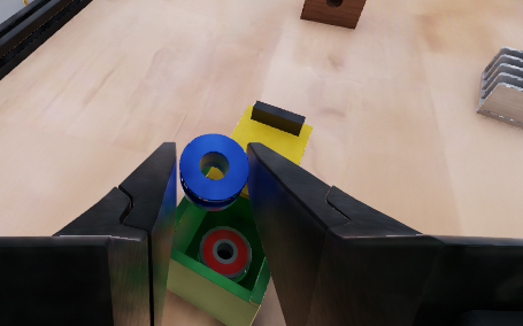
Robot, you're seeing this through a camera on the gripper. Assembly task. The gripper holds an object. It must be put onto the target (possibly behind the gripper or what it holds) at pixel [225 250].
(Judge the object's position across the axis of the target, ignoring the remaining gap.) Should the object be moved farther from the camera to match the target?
No

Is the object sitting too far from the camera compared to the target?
Yes

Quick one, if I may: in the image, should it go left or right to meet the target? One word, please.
right

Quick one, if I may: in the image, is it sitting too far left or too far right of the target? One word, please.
left

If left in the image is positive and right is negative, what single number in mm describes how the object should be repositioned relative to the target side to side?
-7.8 mm

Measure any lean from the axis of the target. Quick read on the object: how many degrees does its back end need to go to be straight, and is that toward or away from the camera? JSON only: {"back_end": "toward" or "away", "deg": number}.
{"back_end": "away", "deg": 17}

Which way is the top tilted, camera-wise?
Toward the camera.

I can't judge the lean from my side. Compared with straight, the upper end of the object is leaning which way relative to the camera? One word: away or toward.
toward

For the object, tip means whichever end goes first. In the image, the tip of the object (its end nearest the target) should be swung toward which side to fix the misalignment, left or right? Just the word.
right

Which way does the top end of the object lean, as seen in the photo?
Right

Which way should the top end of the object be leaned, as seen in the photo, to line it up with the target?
Left
